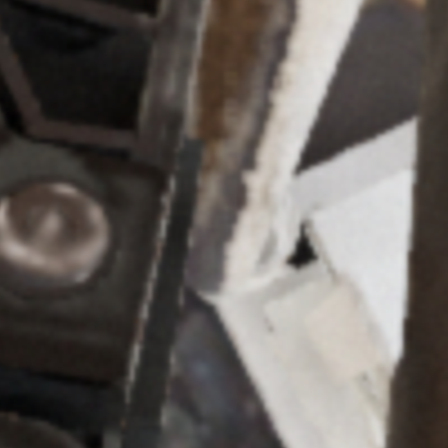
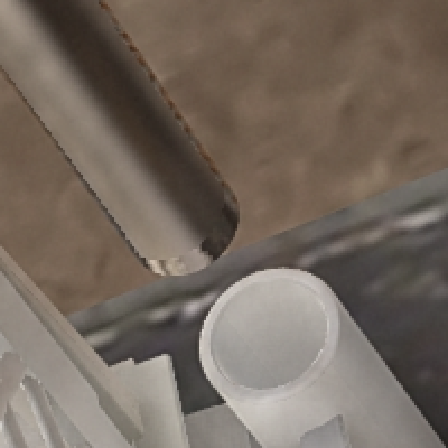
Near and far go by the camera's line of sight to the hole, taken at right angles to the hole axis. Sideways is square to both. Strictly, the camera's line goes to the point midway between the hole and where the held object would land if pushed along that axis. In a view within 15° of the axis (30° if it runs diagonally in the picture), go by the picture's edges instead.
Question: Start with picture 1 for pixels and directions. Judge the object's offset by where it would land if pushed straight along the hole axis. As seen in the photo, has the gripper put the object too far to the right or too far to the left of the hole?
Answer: It has put it too far to the left.
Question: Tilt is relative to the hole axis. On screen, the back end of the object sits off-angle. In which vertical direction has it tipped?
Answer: Up
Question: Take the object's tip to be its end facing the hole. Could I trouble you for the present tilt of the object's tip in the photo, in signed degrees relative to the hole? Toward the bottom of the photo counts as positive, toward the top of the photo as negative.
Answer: +2°
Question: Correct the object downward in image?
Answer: No
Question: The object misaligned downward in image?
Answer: Yes
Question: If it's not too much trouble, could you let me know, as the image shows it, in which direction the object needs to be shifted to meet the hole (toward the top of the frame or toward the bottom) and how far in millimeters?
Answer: Toward the top of the frame, 6.8 mm
